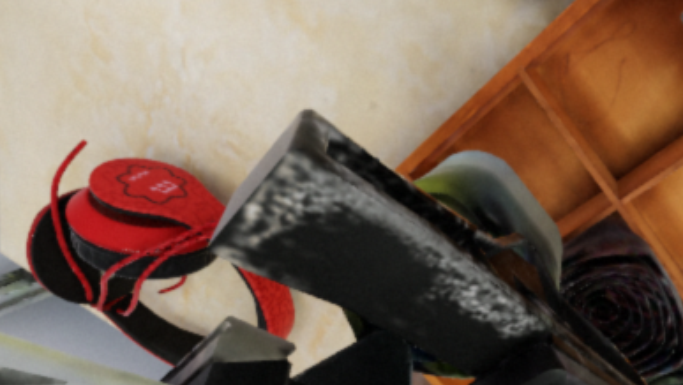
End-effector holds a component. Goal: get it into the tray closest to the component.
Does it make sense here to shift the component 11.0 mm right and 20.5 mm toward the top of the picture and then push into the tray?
No. Swing the component's back end 3 degrees left and 2 degrees toward the top of the picture, pivoting on its leading end. Then make that move, and slide it straight in.

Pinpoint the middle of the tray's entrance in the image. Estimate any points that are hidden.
[506, 188]

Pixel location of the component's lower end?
[472, 241]

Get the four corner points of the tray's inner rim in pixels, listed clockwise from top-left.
[407, 174], [517, 72], [613, 204], [496, 282]

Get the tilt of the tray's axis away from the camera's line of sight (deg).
17 degrees

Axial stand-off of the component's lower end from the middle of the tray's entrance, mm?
Hard to tell at this size: about 12 to 38 mm. A closer look would help.

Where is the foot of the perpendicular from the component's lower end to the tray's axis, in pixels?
[493, 203]

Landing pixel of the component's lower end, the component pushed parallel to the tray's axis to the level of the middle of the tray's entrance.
[486, 222]
